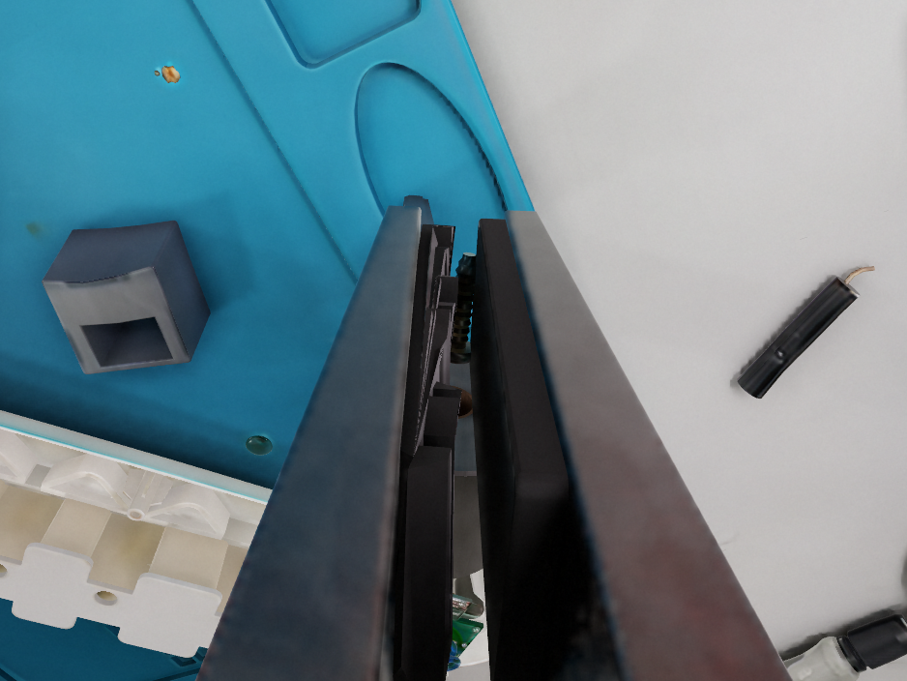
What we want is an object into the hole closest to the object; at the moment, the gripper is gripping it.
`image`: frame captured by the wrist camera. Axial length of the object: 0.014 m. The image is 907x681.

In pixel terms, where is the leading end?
[454, 359]

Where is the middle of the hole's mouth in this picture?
[448, 401]

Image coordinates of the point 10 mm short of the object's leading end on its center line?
[466, 283]

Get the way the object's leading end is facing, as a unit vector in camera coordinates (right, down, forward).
[-0.14, 0.91, 0.39]

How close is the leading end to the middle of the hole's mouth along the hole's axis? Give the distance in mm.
8.8 mm

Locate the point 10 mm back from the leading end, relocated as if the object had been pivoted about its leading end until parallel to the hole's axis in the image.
[467, 290]

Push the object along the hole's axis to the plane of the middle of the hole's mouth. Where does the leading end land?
[443, 412]

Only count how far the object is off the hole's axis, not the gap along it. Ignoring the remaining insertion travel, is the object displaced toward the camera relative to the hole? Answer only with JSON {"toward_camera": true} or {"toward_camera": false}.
{"toward_camera": true}

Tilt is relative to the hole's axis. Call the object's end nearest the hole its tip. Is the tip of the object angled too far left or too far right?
Too far right

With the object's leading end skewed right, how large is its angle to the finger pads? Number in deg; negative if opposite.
-6

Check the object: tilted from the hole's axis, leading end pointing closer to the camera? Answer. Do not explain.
Yes
